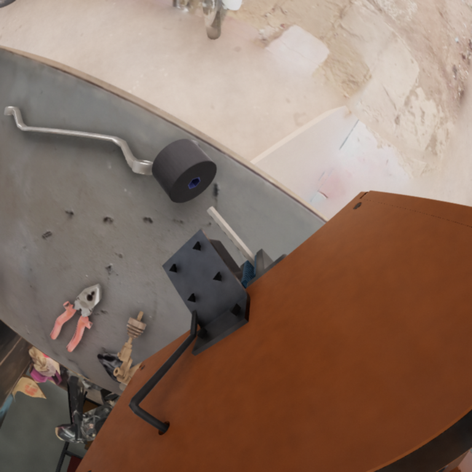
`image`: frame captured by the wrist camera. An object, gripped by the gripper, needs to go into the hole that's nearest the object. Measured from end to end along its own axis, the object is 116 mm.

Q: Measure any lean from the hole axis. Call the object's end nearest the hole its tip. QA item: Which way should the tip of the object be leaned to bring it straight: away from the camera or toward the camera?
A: The tip should be leaned 9.0° away from the camera.
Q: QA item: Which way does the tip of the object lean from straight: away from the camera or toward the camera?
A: The tip leans 9.0° toward the camera.
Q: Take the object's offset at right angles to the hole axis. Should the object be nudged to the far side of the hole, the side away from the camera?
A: No
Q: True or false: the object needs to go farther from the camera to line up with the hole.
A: False
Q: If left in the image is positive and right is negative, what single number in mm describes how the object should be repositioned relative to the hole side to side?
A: -4.3 mm
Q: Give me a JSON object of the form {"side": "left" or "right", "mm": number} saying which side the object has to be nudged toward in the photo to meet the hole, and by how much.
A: {"side": "right", "mm": 4.3}
